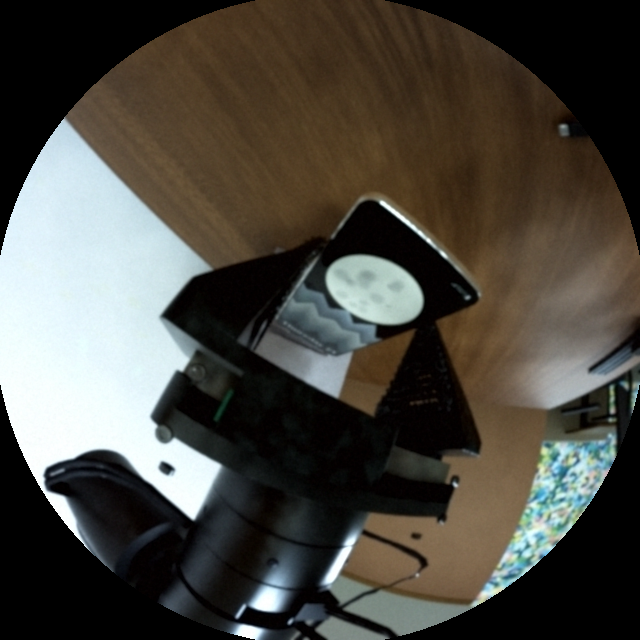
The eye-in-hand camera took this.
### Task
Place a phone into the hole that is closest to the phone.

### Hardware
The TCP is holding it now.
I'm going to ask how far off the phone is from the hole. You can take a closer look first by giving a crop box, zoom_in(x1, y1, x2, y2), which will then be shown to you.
zoom_in(230, 140, 480, 390)
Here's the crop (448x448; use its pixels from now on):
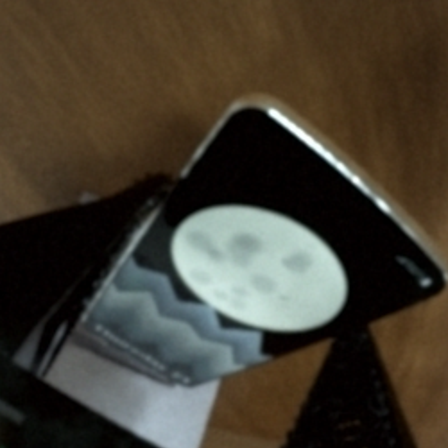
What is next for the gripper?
Swing the phone's tail end 2.1 deg toward the bottom of the picture, pivoting on its leading end. Twist it 6.4 deg anticlockwise, as seen from its tail end. Move the phone 2 mm to the right and 2 mm toward the top of the picture. Then slide it straight in.
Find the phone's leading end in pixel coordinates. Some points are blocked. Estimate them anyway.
(136, 353)
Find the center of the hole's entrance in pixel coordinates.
(125, 360)
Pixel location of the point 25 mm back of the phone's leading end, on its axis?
(152, 342)
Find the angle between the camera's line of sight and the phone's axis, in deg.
22.7
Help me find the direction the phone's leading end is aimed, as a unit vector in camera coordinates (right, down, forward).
[-0.37, 0.29, 0.88]
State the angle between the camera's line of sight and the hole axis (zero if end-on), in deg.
18.2
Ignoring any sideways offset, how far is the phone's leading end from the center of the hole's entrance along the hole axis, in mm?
Can't tell exactly from this far: probably 10 to 36 mm. A closer look would settle it.
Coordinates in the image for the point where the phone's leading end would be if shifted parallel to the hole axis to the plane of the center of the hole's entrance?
(122, 362)
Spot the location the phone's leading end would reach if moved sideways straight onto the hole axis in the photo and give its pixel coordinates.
(140, 350)
